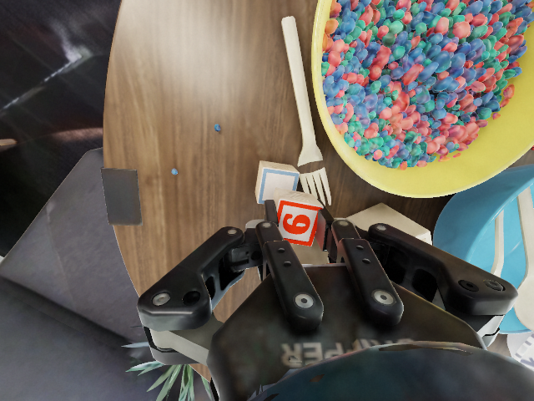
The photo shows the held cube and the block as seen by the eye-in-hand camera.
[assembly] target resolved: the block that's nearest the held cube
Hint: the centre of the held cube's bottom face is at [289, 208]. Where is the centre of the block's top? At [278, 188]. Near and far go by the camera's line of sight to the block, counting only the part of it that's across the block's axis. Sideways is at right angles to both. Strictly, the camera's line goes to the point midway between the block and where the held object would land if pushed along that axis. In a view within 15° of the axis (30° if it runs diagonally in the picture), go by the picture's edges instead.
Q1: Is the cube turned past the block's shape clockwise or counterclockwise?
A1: clockwise
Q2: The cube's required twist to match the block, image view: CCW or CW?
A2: CCW
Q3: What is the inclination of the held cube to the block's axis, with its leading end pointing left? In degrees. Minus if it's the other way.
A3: -2
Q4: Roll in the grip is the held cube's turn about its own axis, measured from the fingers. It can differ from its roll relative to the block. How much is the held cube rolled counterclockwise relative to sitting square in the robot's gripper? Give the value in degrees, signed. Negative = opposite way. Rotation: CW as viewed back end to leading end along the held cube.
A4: -12
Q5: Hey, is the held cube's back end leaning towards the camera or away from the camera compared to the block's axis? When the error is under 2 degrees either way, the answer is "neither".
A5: Towards
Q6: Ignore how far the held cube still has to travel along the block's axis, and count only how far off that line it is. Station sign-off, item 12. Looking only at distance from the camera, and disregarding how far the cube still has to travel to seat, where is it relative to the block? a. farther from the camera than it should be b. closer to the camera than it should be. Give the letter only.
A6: a
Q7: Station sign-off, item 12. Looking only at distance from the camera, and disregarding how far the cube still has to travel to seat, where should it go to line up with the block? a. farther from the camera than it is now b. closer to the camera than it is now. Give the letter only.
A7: b
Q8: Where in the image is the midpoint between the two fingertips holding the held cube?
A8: [291, 210]
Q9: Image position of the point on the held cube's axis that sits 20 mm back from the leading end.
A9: [294, 218]
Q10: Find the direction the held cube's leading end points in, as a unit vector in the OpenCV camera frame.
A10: [-0.06, -0.30, 0.95]
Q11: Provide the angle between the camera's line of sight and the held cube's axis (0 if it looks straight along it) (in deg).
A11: 22
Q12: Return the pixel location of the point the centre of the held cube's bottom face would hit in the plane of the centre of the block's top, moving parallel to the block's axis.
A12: [287, 205]
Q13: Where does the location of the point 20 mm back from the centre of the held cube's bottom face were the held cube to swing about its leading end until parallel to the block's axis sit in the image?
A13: [295, 219]
